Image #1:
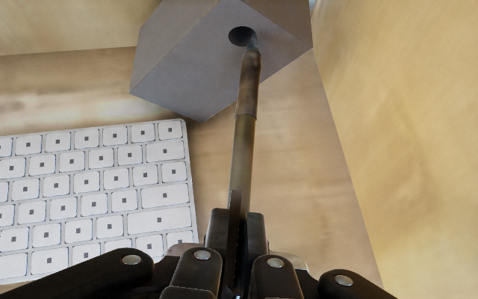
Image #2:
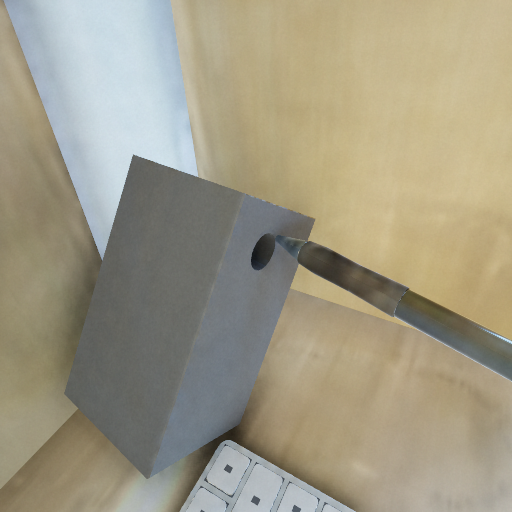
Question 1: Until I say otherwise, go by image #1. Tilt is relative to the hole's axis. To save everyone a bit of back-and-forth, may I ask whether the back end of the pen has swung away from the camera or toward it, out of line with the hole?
Away
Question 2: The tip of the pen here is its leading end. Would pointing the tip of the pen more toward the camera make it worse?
Yes
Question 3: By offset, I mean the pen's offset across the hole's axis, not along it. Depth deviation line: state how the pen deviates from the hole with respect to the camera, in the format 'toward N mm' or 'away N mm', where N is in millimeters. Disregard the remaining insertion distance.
toward 3.5 mm
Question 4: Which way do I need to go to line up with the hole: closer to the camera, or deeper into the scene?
Deeper into the scene.
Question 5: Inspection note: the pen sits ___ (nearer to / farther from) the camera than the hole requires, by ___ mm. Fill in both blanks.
Nearer to, 3.5 mm
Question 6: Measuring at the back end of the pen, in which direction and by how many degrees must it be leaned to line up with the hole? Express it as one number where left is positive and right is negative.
-4°
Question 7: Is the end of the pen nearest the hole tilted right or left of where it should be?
right
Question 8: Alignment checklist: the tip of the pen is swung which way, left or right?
right
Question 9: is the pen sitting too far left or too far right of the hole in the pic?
too far right
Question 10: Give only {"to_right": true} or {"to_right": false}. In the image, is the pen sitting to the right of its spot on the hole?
{"to_right": true}
